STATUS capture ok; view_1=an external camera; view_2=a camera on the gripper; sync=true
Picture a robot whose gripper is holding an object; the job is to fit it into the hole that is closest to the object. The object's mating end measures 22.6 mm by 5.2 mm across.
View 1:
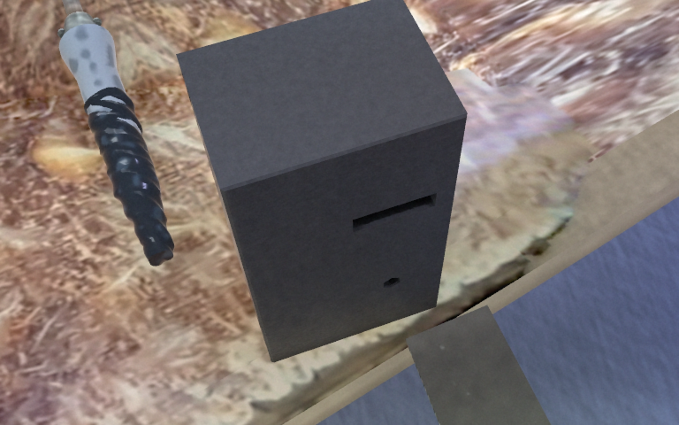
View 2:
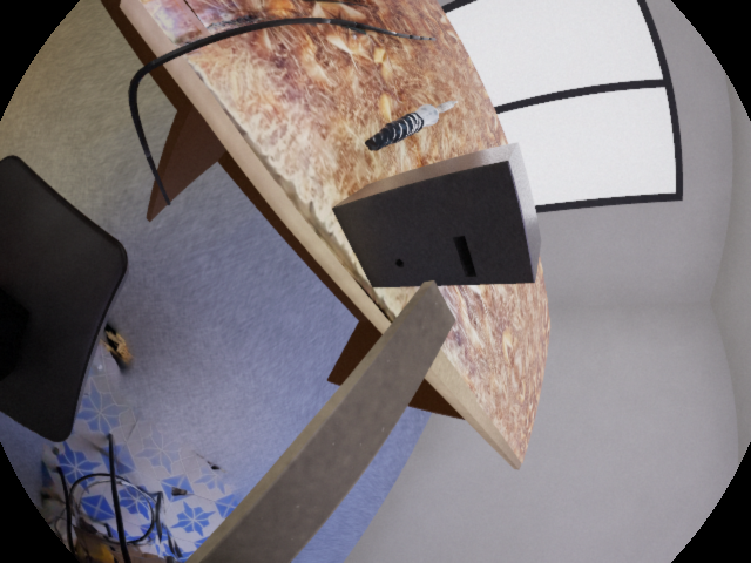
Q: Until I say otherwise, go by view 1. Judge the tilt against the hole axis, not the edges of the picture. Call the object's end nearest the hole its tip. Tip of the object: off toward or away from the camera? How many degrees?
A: Toward, 3°
